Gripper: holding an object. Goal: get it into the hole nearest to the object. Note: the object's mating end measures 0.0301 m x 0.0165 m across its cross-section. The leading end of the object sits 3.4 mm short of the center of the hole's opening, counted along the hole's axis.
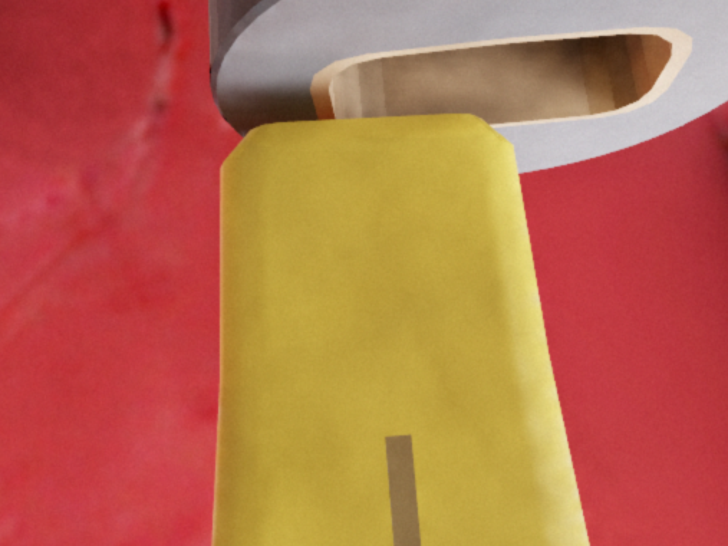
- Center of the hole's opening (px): (496, 88)
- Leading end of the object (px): (365, 136)
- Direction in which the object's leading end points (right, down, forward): [-0.07, -0.95, 0.29]
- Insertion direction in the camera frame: [-0.08, -0.94, 0.33]
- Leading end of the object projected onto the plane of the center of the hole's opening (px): (362, 103)
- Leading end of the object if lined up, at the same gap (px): (500, 121)
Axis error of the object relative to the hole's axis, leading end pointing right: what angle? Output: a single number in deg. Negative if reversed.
1
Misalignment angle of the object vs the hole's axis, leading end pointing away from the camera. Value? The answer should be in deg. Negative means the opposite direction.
-3
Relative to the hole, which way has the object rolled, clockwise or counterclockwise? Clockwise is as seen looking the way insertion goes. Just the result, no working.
Clockwise
